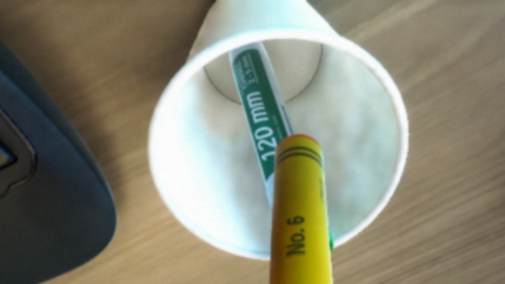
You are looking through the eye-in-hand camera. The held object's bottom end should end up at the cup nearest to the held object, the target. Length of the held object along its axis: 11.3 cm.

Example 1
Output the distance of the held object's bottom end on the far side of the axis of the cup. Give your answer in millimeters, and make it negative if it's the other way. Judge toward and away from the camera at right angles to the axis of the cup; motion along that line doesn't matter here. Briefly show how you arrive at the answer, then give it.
Leading end at (298, 154), cup at (281, 159)
Gap along the axis ≈ 2.8 mm
Pushed straight in, it lands at (297, 150)
Its miss has a component of 6.4 px towards the camera
Scale that way ≈ 2.59 px/mm
Offset = 6.4 / 2.59 = 2.5 mm
=> -2.5

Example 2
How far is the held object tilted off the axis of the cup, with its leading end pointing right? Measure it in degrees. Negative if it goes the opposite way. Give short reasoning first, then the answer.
Leading end at (298, 154)
50 mm back along its center line: (300, 248)
If it were straight, that would be at (317, 246)
The difference has a component of 17.5 px left
At about 3.71 px/mm, that's 17.5 / 3.71 = 4.7 mm
Its rear end leans asin(4.7 / 50) = 5° that way, so its leading end points right
=> 5

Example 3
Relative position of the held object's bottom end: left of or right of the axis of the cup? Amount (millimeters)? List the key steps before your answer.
Leading end at (298, 154), cup at (281, 159)
Gap along the axis ≈ 2.8 mm
Pushed straight in, it lands at (297, 150)
Its miss has a component of 17.8 px right
Scale that way ≈ 2.95 px/mm
Offset = 17.8 / 2.95 = 6.0 mm
=> 6.0 mm right
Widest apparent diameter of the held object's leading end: 47 px
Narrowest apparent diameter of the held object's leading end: 41 px
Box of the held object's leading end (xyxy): [275, 133, 321, 174]
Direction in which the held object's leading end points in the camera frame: [0.02, -0.63, 0.77]
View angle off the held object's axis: 30 deg
